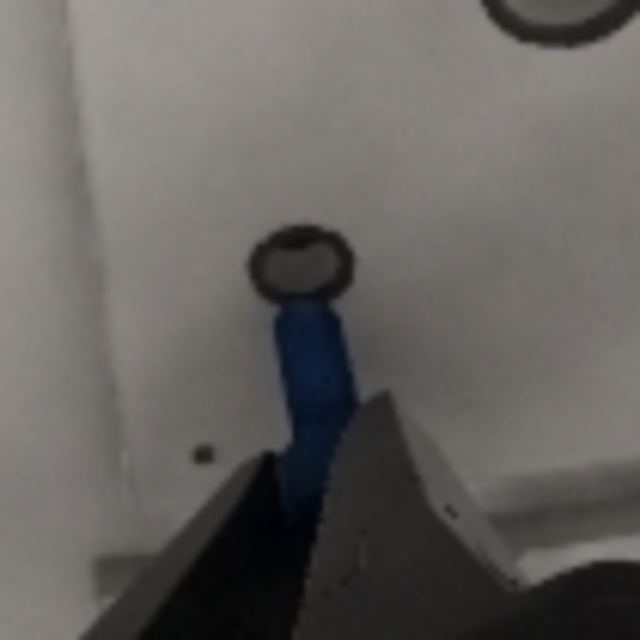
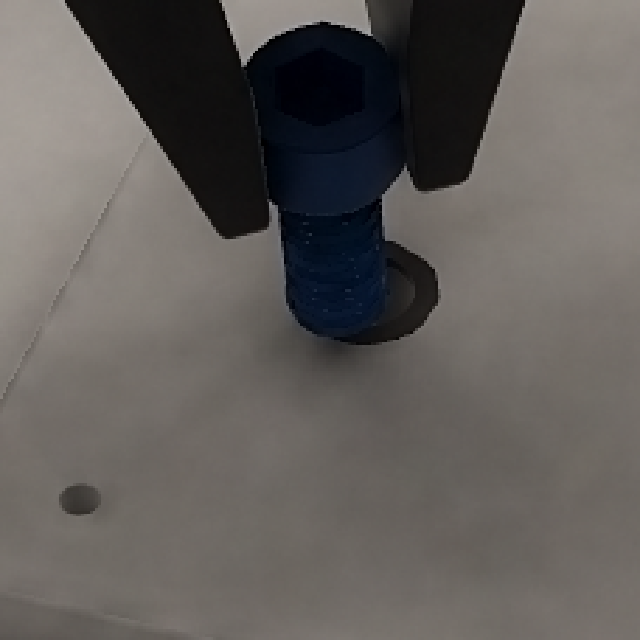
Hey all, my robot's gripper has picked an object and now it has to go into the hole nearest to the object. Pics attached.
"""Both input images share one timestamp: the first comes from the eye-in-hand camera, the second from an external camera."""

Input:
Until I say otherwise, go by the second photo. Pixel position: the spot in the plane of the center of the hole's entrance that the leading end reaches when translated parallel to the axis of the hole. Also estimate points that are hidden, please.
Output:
(339, 332)
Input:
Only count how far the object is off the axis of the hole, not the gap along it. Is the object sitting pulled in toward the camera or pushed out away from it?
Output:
Pulled in toward the camera, 5.0 mm.
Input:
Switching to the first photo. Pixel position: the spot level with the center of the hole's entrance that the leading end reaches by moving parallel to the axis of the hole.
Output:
(302, 303)
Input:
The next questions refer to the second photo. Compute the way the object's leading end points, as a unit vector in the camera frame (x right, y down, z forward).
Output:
[0.05, 0.60, 0.80]
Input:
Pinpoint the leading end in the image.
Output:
(338, 300)
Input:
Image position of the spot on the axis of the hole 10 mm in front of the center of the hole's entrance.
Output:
(359, 201)
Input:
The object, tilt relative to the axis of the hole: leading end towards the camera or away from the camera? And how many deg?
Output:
away, 12°
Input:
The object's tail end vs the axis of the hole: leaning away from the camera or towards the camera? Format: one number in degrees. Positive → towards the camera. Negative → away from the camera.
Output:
12
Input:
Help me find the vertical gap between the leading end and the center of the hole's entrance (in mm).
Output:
3.7 mm
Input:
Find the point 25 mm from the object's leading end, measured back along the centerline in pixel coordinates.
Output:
(322, 116)
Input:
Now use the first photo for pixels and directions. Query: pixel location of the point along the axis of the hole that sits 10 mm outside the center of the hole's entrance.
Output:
(311, 317)
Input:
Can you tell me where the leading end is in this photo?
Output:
(306, 321)
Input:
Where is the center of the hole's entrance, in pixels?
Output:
(302, 267)
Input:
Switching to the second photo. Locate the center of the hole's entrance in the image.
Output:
(361, 290)
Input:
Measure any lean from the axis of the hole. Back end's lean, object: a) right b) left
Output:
b
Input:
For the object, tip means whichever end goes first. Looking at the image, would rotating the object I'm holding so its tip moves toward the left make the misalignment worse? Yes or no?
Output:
No
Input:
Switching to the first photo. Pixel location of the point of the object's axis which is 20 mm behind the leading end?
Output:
(334, 453)
